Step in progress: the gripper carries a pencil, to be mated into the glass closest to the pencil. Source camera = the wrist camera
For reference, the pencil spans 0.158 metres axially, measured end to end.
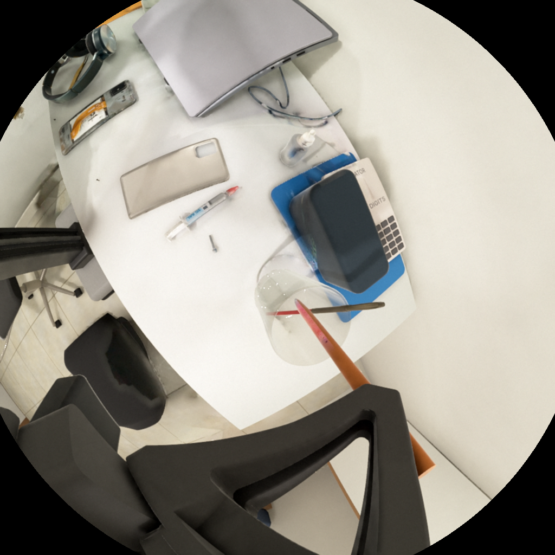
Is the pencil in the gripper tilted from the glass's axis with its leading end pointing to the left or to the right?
Right
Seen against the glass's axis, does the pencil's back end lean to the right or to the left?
Left
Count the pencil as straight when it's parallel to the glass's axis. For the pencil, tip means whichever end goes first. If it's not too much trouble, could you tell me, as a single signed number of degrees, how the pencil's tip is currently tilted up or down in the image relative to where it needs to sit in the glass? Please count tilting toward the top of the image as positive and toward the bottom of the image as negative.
+3°
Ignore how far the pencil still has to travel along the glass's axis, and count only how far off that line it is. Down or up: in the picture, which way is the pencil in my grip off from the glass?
up
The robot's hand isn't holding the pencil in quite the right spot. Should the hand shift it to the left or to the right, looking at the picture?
It should shift it to the right.
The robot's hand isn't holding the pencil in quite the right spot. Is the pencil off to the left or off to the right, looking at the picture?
It's off to the left.
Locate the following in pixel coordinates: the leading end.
(295,299)
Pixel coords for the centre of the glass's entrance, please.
(313,328)
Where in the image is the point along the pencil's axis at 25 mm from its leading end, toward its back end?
(303,310)
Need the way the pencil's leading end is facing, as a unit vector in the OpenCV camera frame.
[-0.17, -0.23, 0.96]
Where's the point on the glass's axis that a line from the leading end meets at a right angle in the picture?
(313,328)
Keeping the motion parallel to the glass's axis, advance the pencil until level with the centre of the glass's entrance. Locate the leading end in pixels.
(295,299)
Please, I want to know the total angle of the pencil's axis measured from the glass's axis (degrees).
5
